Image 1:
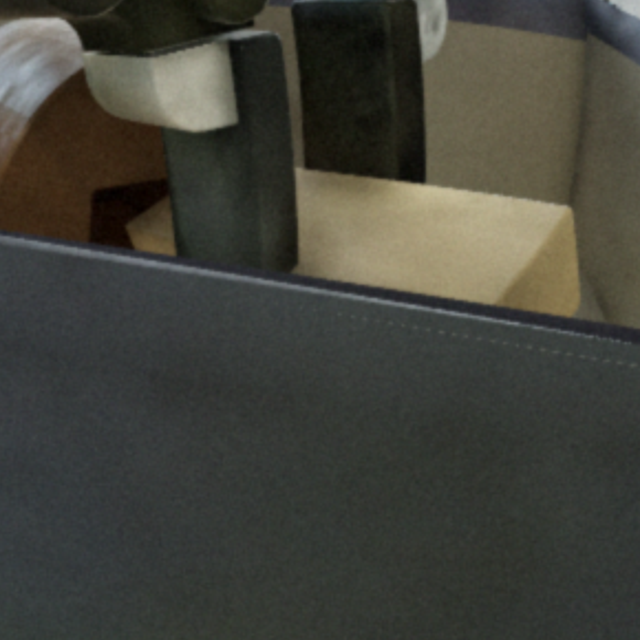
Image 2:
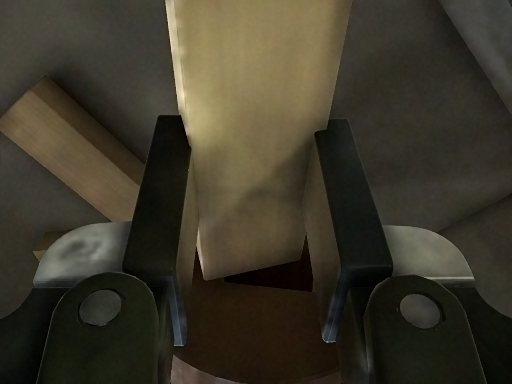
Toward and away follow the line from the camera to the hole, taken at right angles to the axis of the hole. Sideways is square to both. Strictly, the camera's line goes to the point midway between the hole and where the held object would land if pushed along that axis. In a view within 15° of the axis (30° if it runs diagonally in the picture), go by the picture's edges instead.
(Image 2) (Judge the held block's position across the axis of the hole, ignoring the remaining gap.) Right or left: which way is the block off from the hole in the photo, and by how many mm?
Left, 5 mm
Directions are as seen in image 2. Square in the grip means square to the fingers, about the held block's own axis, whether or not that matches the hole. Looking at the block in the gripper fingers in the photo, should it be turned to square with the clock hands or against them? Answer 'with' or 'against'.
with
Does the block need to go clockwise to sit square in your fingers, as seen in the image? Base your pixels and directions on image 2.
Yes
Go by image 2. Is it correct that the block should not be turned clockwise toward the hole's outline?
No
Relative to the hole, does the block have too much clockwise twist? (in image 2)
No.
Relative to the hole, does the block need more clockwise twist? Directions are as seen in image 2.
Yes.
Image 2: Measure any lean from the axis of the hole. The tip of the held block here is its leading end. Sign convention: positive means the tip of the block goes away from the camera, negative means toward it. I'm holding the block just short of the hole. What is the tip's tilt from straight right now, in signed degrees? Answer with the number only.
14
